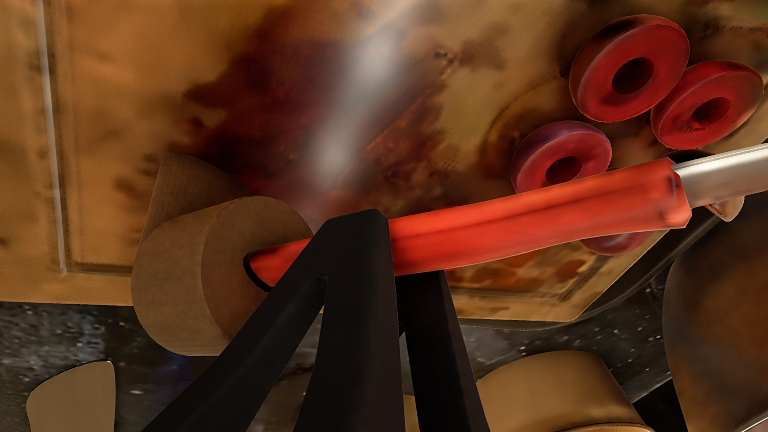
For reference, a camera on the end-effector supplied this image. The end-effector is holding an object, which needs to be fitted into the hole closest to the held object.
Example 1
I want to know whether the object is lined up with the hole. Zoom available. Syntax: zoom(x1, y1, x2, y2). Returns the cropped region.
zoom(200, 132, 500, 432)
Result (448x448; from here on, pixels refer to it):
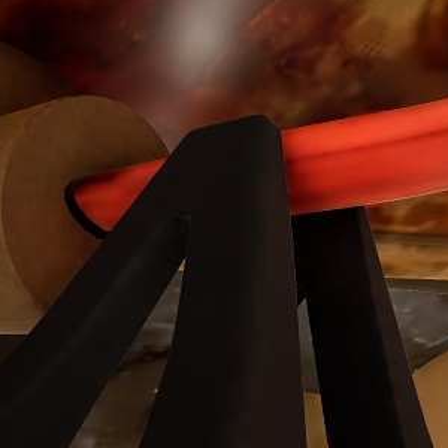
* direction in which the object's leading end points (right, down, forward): [-0.77, 0.18, 0.61]
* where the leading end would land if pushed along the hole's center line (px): (104, 208)
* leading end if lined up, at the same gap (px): (107, 209)
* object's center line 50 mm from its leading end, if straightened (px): (368, 166)
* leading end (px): (106, 208)

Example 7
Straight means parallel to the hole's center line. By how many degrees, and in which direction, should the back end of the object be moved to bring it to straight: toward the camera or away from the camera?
3.0°, away from the camera
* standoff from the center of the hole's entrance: 0.6 mm
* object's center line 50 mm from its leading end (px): (357, 162)
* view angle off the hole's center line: 41.1°

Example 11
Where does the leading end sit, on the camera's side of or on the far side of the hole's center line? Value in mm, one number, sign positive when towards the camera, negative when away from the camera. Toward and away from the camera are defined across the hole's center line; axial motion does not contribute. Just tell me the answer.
+0.1
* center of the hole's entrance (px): (104, 209)

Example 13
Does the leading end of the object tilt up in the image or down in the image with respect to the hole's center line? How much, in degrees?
down, 0.8°
